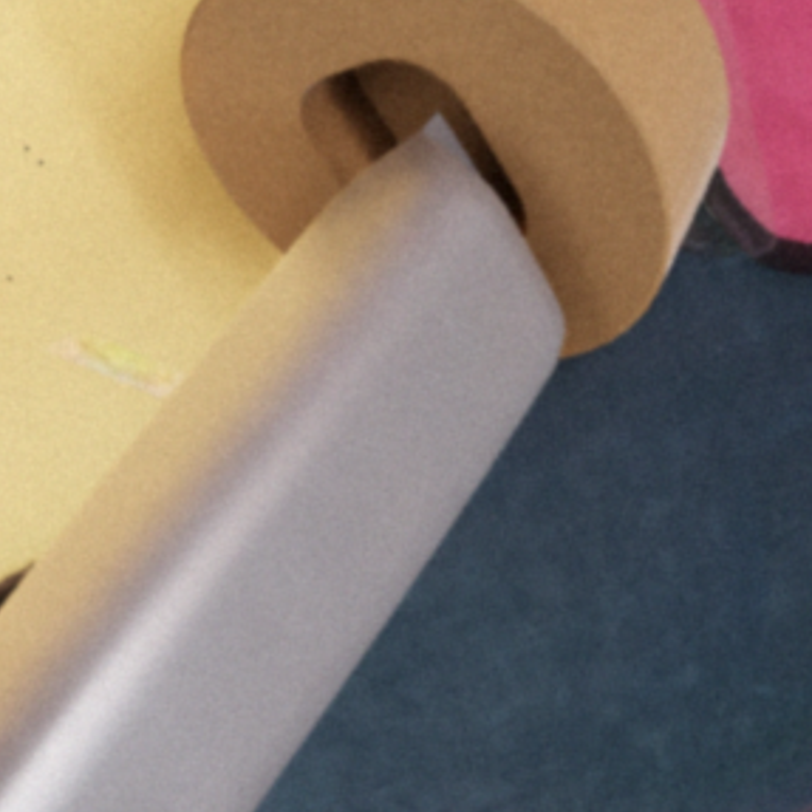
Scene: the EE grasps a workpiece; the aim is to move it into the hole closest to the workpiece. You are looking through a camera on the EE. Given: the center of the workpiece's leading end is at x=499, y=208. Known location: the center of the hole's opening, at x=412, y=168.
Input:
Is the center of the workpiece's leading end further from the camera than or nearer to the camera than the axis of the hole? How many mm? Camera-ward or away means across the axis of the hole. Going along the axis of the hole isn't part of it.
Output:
Nearer, 6 mm
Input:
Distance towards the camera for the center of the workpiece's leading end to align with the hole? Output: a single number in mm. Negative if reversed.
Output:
-6
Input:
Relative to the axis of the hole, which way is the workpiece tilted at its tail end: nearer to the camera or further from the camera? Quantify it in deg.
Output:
Further, 3°
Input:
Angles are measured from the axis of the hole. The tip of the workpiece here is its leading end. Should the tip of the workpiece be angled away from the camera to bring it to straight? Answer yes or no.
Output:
yes
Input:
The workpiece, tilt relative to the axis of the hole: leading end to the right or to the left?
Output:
Right
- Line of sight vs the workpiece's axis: 46°
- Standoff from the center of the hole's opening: 3 mm
